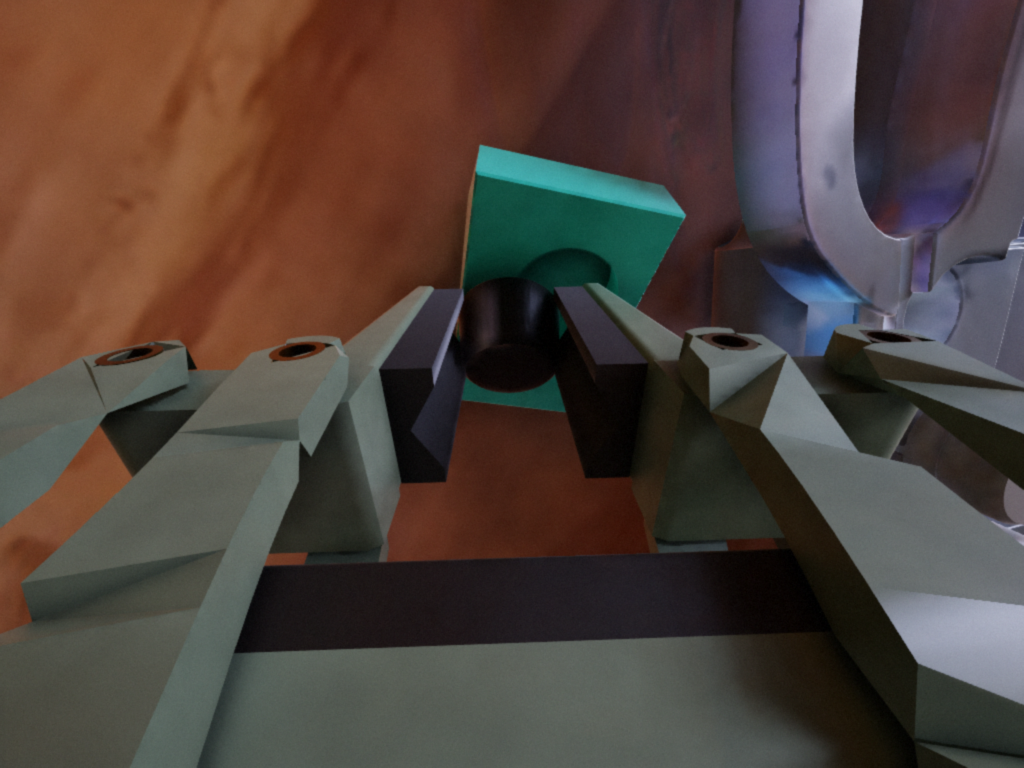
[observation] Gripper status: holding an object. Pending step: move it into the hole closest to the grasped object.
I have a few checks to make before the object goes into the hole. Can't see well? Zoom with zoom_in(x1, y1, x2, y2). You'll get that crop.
zoom_in(370, 120, 730, 480)
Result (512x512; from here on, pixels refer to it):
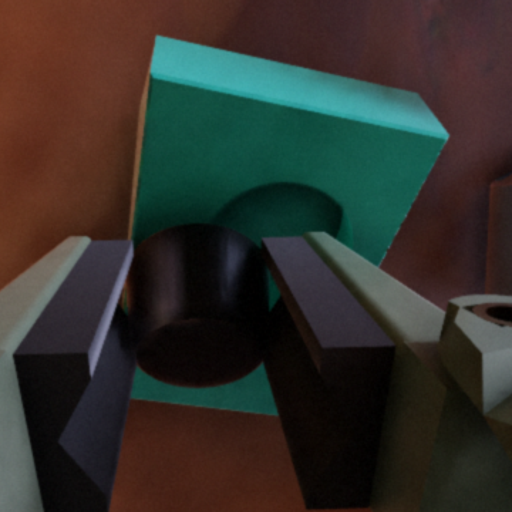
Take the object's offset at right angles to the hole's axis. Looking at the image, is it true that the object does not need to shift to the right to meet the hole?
No
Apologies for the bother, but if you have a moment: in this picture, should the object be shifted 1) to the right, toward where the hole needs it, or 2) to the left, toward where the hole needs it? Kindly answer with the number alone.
1
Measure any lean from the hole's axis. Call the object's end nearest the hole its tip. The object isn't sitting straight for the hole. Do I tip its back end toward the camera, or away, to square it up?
Toward
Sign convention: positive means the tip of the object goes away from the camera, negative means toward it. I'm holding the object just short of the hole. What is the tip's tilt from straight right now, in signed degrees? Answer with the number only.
-11
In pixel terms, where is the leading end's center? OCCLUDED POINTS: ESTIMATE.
(197, 276)
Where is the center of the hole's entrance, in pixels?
(275, 253)
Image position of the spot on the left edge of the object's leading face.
(127, 283)
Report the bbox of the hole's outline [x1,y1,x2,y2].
[200, 182, 353, 311]
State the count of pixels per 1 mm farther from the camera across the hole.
4.0
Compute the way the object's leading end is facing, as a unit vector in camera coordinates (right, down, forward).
[-0.03, -0.85, 0.52]
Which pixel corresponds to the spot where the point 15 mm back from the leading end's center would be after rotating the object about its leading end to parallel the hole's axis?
(197, 326)
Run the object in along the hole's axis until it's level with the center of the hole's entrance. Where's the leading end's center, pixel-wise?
(197, 255)
